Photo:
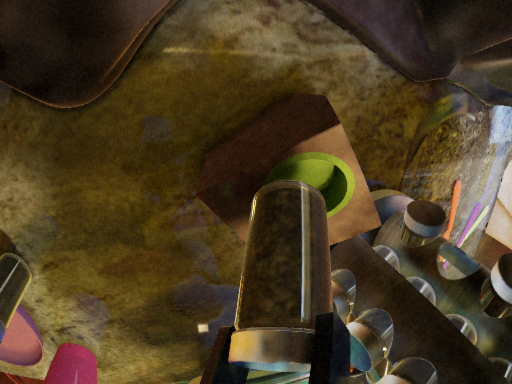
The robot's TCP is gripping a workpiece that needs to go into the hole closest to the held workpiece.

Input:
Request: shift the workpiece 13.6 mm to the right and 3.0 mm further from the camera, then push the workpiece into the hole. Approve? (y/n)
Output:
No. Swing the workpiece's tail end 5° to the right and 4° nearer to the camera, pivoting on its leading end. Then make that move, and guide it straight in.
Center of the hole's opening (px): (309, 191)
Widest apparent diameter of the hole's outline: 78 px
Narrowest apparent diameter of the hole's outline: 57 px
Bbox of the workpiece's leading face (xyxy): [253, 178, 324, 224]
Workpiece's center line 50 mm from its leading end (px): (286, 282)
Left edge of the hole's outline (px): (270, 196)
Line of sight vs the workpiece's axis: 49°
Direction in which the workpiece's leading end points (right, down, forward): [0.10, -0.72, 0.68]
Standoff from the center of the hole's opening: 11.6 mm
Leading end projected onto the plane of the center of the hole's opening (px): (287, 190)
